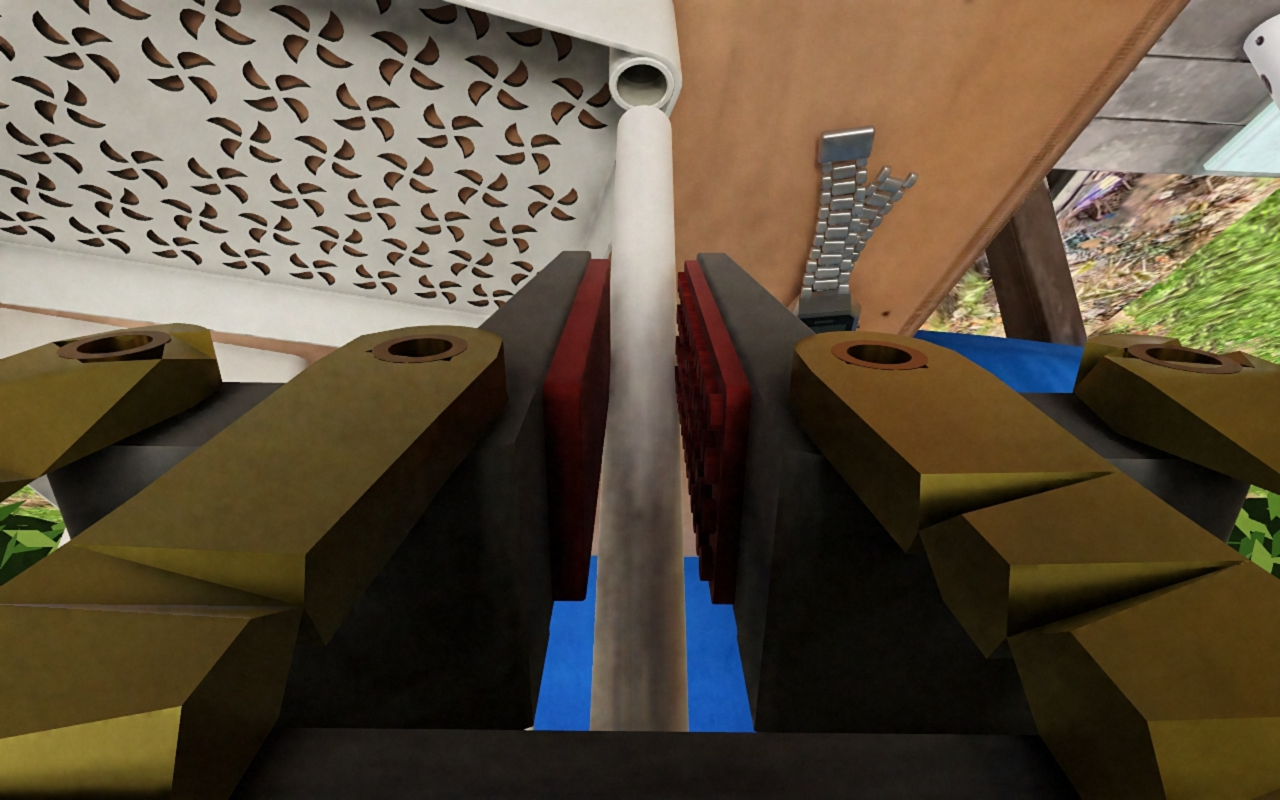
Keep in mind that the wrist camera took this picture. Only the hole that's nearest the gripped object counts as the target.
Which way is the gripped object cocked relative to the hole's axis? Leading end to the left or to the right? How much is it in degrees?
1 deg right
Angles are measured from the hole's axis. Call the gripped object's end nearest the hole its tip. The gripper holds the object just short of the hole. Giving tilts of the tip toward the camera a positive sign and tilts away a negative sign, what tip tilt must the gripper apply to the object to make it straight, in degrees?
+9°
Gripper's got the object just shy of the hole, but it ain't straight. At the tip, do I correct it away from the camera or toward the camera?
Toward
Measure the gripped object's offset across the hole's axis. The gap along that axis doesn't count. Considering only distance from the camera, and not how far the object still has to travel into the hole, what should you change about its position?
Move it farther from the camera
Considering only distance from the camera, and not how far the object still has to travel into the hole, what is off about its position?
It is too close to the camera
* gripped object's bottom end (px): (644, 129)
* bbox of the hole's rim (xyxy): [617, 65, 666, 108]
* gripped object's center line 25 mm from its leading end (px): (643, 203)
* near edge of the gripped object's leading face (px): (644, 104)
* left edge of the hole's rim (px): (616, 88)
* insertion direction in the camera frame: [-0.01, -0.90, 0.43]
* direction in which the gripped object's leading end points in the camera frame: [0.01, -0.83, 0.56]
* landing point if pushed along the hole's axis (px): (643, 67)
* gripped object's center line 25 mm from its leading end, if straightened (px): (646, 216)
